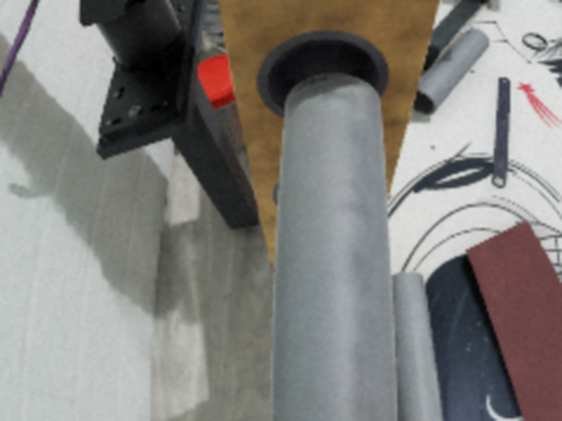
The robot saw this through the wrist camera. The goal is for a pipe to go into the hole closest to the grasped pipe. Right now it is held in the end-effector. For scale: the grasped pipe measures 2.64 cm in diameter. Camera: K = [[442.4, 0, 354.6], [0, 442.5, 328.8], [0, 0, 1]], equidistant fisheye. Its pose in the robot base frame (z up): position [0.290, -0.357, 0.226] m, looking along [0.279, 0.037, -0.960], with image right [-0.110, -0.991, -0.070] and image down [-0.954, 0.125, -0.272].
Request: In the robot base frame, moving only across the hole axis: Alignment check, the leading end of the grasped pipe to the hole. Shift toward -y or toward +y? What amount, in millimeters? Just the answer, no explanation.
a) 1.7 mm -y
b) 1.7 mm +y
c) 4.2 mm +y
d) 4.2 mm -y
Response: b
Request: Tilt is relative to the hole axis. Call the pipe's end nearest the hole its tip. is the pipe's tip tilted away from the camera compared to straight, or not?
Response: no
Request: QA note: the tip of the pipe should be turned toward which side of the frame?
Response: Left
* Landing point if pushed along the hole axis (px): (331, 94)
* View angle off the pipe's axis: 47°
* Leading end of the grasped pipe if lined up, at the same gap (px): (324, 93)
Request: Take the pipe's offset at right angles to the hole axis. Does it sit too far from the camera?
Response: Yes.
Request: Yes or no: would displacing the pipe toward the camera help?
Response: Yes
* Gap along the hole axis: 4.8 mm
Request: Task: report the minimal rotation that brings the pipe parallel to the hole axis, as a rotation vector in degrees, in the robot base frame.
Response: [0, 1, 5]
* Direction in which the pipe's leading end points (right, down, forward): [-0.02, -0.97, 0.25]
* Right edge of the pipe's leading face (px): (380, 104)
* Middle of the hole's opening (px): (323, 82)
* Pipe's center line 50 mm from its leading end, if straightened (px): (352, 265)
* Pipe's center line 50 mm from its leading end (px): (332, 269)
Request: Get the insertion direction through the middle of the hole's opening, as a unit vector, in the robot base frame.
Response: [1.00, 0.00, 0.00]
